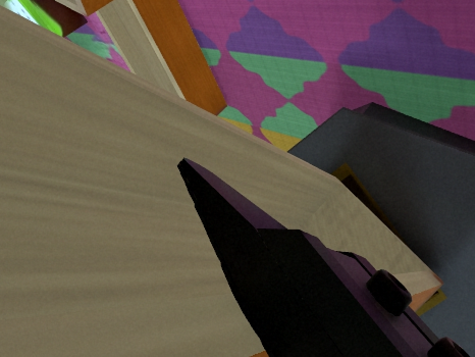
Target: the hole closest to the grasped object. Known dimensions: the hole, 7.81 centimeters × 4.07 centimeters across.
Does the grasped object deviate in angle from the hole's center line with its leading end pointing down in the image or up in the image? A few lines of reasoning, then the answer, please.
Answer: Leading end at [360, 251]
50 mm back along its center line: [330, 249]
If it were straight, that would be at [335, 255]
The difference has a component of 6.1 px up in the image
At about 2.38 px/mm, that's 6.1 / 2.38 = 2.6 mm
Its tail end leans asin(2.6 / 50) = 3° that way, so its leading end points down in the image
Answer: down

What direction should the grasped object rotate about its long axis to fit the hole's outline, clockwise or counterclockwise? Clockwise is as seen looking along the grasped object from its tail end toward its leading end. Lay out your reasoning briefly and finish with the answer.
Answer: Across its leading end, its midline runs from [336, 277] to [385, 225]
Matched to the hole, that would run from [332, 271] to [390, 230]
So it's rolled about 10° counterclockwise
Answer: clockwise

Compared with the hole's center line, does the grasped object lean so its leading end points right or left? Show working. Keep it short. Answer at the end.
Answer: Leading end at [360, 251]
50 mm back along its center line: [330, 249]
If it were straight, that would be at [335, 255]
The difference has a component of 4.9 px left
At about 2.21 px/mm, that's 4.9 / 2.21 = 2.2 mm
Its tail end leans asin(2.2 / 50) = 3° that way, so its leading end points right
Answer: right

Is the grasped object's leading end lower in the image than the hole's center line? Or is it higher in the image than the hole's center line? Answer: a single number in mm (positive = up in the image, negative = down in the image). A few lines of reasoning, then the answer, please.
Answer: Leading end at [360, 251], hole at [359, 248]
Gap along the axis ≈ 3.6 mm
Pushed straight in, it lands at [362, 251]
Its miss has a component of 3.4 px down in the image
Scale that way ≈ 1.92 px/mm
Offset = 3.4 / 1.92 = 1.8 mm
Answer: -1.8

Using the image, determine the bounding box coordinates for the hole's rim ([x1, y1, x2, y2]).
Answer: [292, 168, 439, 336]

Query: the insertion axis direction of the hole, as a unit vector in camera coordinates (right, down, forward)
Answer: [0.43, 0.24, 0.87]

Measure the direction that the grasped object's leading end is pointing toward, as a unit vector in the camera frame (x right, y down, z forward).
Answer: [0.47, 0.29, 0.84]
